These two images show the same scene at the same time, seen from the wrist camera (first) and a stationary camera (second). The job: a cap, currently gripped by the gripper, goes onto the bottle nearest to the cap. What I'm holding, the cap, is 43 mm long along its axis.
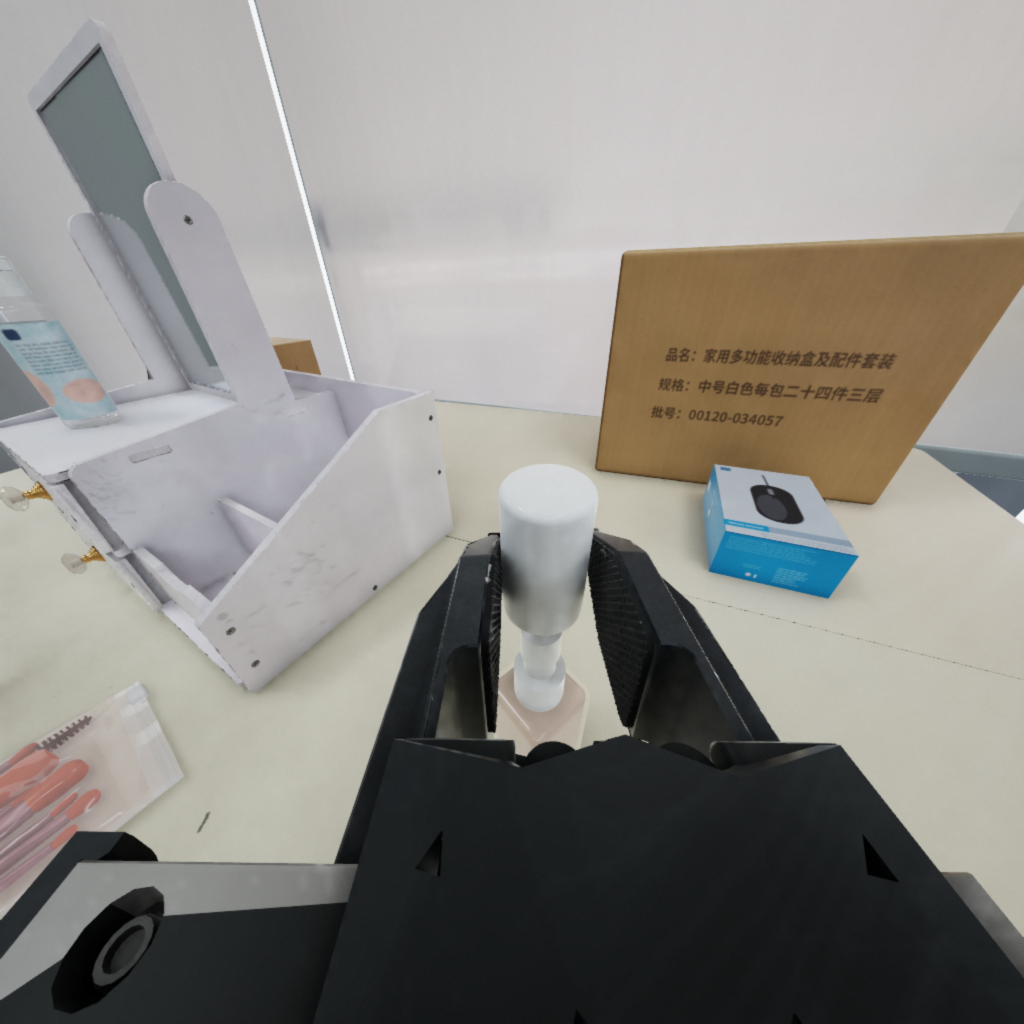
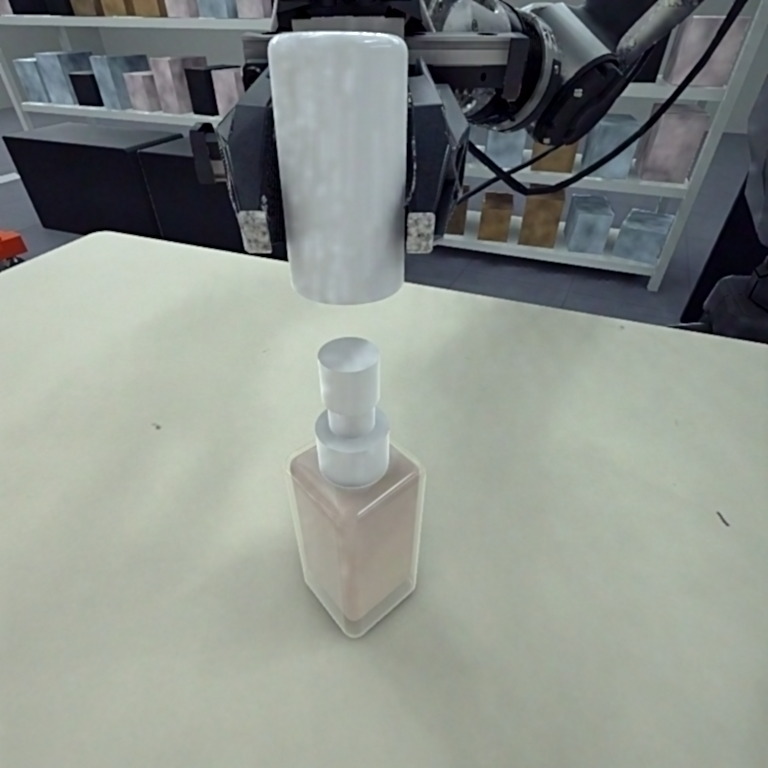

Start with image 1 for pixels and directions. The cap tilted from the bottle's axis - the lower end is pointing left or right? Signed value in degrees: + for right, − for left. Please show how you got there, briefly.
Lower end at (542, 601)
30 mm back along its center line: (546, 527)
If it were straight, that would be at (545, 521)
The difference has a component of 1.0 px right
At about 3.94 px/mm, that's 1.0 / 3.94 = 0.3 mm
Its rear end leans asin(0.3 / 30) = 1° that way, so its lower end points left
=> -1

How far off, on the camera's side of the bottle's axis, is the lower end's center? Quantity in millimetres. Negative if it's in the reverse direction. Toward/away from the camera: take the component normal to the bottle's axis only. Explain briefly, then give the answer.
Image 1: lower end at (542, 601), bottle at (541, 625)
Image 2: lower end at (347, 282), bottle at (348, 350)
Let g be the gap along the axis, d the offset away from image 1's camera, and s the offset to the right in image 1
s ≈ -0.1 mm
In image 1 it looks 7.2 mm out along the axis: 0.61 g + 0.79 d = 7.2
In image 2 it looks 14.7 mm out along the axis: 0.82 g - 0.56 d + 0.09 s = 14.7
Solving: g = 15.8 mm, d = -3.1 mm
=> 3.1

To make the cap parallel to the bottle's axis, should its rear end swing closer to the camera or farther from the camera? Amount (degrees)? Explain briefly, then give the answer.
If it were straight, the cap would be seen about 42° from end-on
It's seen about 37° from end-on
Its rear end leans 42 - 37 = 5° closer to the camera, so its lower end points farther from the camera
=> 5° farther
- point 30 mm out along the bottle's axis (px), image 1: (544, 559)
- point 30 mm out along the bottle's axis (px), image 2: (342, 221)
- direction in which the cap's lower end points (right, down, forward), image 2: [-0.01, 0.83, 0.56]
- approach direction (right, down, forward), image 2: [-0.01, 0.78, 0.62]
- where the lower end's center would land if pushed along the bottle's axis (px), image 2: (350, 343)
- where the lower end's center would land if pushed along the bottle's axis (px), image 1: (540, 633)

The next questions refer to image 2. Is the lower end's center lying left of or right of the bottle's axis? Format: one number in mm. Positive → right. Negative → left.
0.6

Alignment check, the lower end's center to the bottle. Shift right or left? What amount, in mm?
0.6 mm left
